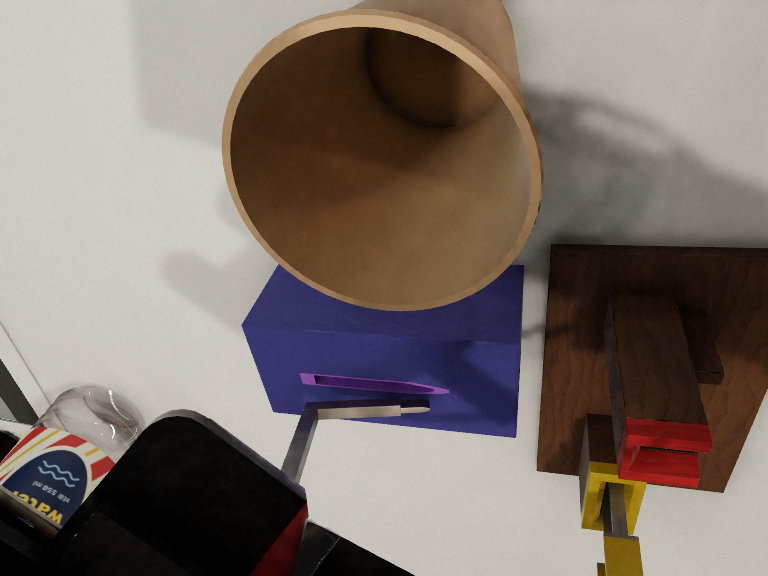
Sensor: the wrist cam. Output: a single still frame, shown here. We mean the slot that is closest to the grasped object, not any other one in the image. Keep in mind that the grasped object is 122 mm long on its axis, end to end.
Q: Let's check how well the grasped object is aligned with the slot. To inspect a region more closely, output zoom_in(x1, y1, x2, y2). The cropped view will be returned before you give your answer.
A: zoom_in(220, 286, 510, 576)
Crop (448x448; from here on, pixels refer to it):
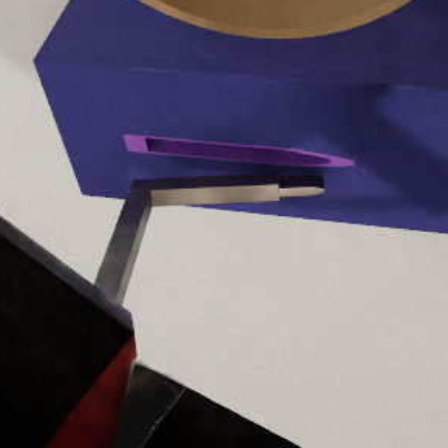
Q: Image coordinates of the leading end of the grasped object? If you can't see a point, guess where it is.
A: (227, 183)
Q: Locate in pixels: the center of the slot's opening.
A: (236, 152)
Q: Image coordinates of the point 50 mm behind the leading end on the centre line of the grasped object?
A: (213, 287)
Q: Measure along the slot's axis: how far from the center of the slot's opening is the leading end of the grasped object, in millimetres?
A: 7.2 mm
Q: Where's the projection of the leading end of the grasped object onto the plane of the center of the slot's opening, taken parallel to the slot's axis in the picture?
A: (234, 162)
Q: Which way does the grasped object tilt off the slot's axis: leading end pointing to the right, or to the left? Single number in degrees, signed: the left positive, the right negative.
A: +4.2
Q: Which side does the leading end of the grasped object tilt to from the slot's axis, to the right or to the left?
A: Left
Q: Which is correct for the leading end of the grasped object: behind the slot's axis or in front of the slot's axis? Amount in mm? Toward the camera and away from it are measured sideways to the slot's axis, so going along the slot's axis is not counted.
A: Behind, 4.3 mm
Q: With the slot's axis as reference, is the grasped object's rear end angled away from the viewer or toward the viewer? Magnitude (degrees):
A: Toward, 27.0 deg
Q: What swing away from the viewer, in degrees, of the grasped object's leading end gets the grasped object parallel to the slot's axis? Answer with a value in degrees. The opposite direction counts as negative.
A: -27.0
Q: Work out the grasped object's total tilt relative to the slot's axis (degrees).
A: 27.3 deg
